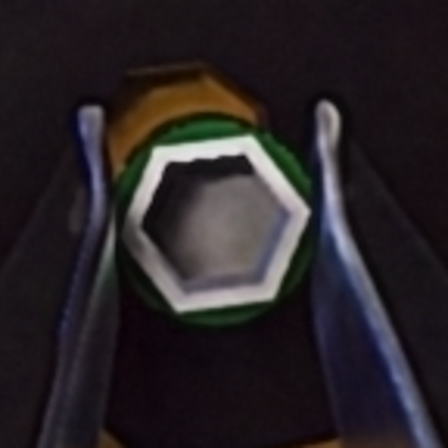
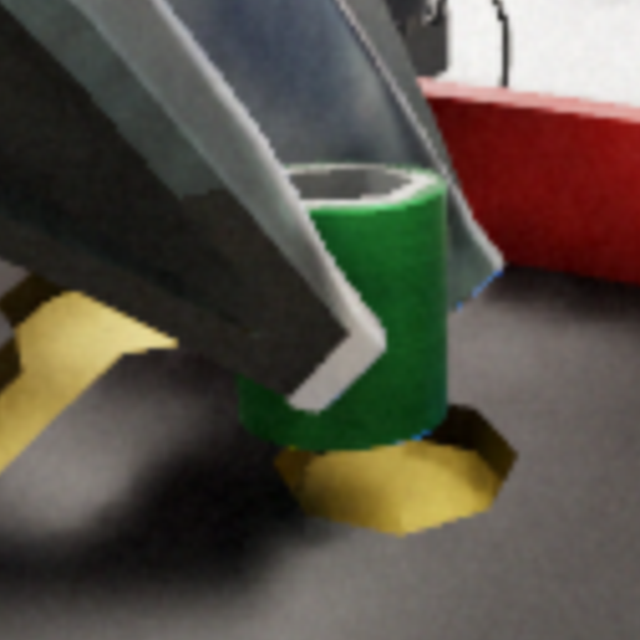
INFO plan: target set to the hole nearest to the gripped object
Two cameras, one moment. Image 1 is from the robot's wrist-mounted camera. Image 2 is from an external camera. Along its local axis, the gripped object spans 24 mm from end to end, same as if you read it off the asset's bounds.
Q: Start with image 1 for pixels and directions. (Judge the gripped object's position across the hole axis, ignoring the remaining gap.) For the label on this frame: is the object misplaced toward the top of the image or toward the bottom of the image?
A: Bottom

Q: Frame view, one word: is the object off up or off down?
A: down

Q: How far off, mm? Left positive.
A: -2.1 mm

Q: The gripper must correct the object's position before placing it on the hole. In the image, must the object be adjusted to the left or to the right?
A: To the left

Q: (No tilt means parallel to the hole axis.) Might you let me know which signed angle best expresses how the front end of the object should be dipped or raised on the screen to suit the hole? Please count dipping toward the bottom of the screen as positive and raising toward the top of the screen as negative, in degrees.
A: +5°

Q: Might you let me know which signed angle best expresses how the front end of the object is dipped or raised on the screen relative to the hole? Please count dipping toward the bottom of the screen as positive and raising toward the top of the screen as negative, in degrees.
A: -5°

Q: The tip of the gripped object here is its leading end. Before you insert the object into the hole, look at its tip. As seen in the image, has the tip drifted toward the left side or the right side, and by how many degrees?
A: The right side, 9 degrees

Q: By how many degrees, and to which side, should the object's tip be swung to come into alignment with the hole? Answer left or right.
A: 9 degrees, left
